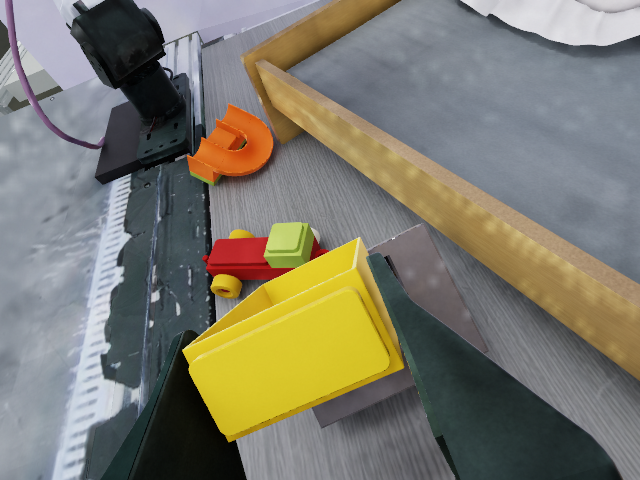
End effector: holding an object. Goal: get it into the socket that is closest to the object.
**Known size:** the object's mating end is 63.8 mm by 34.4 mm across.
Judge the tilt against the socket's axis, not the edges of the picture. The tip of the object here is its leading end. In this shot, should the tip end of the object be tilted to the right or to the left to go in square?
It should be tilted to the left.
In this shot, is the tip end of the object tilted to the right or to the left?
It's tilted to the right.
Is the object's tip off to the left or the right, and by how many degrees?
The right, 3°
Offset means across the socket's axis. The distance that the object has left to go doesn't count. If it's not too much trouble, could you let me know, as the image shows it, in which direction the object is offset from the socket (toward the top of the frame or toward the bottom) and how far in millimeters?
Toward the top of the frame, 13.3 mm
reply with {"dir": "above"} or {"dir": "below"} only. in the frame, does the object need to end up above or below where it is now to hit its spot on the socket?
{"dir": "below"}
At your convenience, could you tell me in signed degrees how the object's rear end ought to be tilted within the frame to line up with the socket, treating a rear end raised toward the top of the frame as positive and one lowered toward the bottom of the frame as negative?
+6°
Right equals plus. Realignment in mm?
16.6 mm
